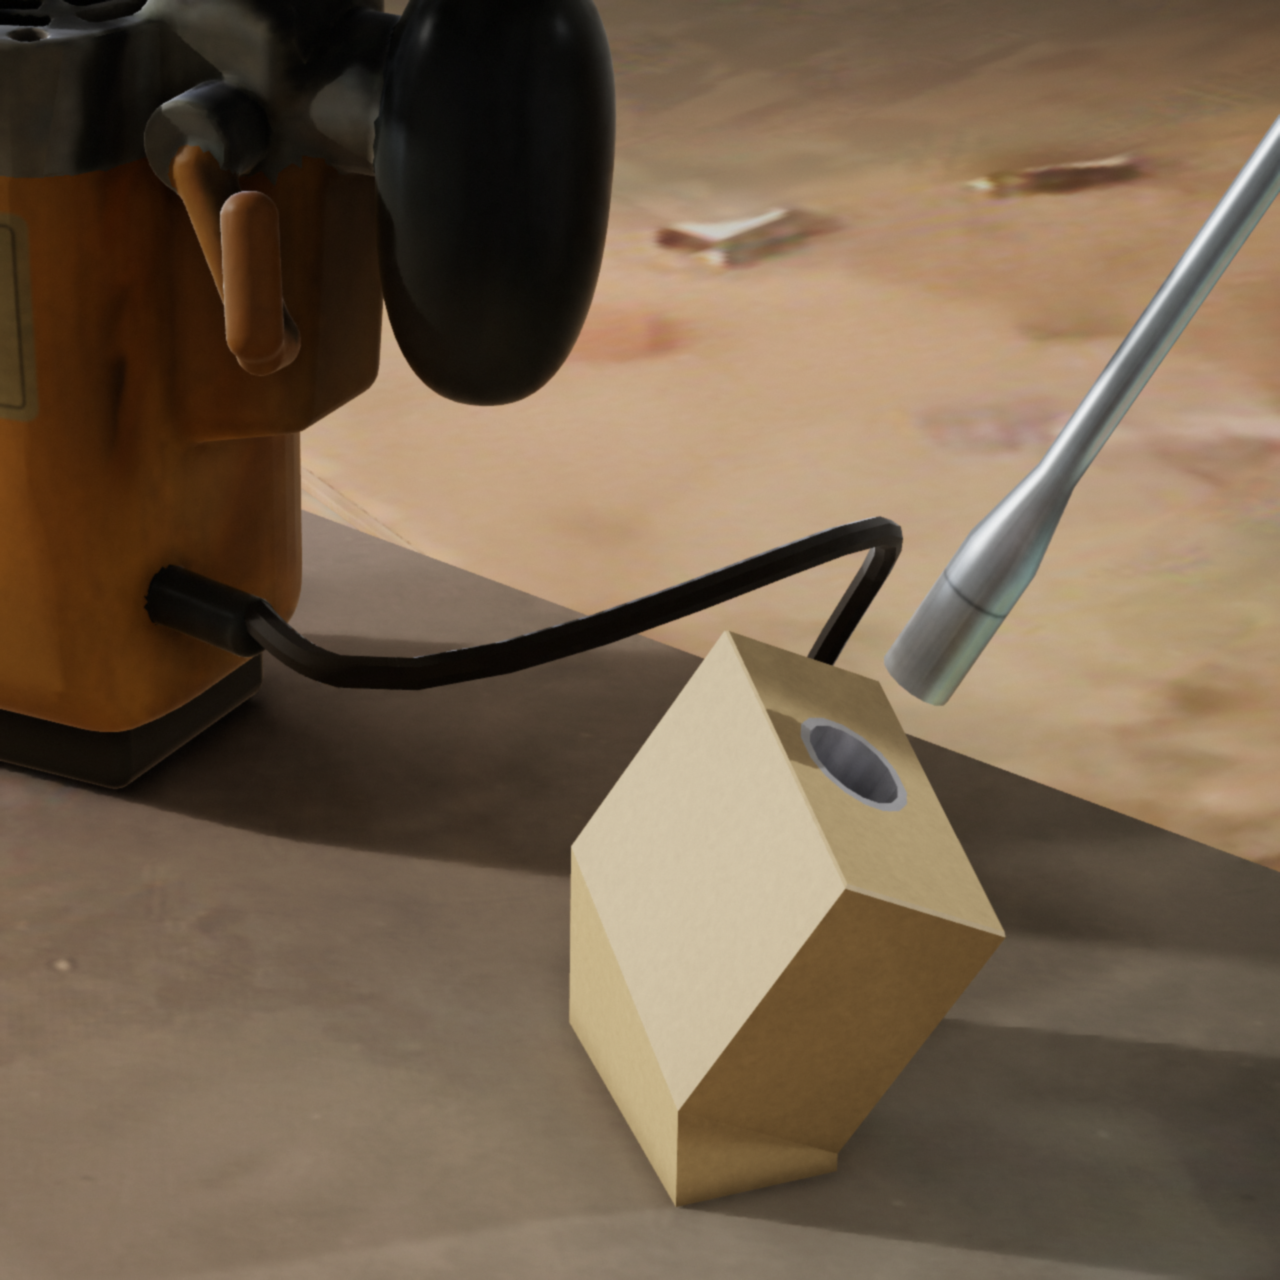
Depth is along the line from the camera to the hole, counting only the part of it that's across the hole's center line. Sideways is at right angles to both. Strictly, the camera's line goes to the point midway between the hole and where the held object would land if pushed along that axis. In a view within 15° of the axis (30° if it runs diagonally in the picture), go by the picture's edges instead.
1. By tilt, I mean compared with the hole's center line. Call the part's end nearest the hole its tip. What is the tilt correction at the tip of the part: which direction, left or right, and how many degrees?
Left, 3°

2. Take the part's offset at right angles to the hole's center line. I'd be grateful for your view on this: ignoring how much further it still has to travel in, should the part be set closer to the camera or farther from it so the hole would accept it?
closer

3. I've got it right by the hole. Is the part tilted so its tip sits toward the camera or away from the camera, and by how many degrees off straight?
Tip toward the camera, 3°

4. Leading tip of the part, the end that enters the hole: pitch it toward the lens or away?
Away

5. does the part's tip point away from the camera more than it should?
no
